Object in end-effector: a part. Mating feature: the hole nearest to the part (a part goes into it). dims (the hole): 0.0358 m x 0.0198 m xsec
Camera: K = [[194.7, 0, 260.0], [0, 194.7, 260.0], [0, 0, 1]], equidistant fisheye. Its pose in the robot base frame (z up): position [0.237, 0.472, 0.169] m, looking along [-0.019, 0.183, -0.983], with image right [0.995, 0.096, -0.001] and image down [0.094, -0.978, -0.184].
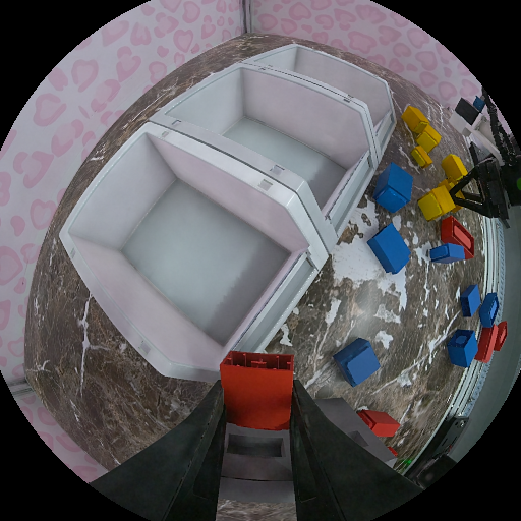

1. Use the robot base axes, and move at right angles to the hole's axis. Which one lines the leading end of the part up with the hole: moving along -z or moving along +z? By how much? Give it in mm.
5.7 mm -z

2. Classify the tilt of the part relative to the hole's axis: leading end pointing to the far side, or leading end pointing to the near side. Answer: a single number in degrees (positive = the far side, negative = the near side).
11

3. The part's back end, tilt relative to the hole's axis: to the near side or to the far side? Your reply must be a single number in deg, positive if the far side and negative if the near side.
-11

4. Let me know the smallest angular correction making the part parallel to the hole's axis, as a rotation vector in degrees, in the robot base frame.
[-11, 0, -6]

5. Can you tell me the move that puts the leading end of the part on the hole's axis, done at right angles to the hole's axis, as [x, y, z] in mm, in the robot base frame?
[-0.4, 0.0, -5.7]

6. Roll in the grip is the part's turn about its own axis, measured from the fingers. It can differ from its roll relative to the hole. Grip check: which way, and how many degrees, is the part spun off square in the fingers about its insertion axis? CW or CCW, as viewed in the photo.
CW 10°

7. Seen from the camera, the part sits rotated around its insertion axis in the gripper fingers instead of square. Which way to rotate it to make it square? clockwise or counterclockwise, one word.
counterclockwise

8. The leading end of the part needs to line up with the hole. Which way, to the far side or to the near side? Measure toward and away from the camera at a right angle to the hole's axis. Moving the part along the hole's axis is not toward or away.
far side

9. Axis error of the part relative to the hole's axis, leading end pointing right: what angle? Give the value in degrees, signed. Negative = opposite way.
5

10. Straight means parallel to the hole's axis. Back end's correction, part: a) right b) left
a

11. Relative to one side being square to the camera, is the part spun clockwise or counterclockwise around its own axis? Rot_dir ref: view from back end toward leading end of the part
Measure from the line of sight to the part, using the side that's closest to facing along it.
clockwise

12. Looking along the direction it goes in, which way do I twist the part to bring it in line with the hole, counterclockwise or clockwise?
Twist it 10° counterclockwise.

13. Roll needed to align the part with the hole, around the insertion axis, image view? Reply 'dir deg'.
ccw 10

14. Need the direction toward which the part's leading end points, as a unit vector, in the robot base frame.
[0.11, -0.98, -0.19]

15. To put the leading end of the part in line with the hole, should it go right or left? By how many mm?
0.7 mm left

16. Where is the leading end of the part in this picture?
(259, 423)

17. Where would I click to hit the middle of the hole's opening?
(255, 445)

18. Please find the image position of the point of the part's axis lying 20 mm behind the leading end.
(259, 398)

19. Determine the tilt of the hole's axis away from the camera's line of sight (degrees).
46

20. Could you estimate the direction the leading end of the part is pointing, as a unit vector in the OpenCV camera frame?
[0.01, 1.00, 0.00]

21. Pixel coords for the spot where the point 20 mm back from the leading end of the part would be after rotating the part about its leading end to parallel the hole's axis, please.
(263, 394)

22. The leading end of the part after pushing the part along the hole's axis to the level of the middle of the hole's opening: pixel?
(255, 451)

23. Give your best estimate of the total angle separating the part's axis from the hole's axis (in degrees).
12
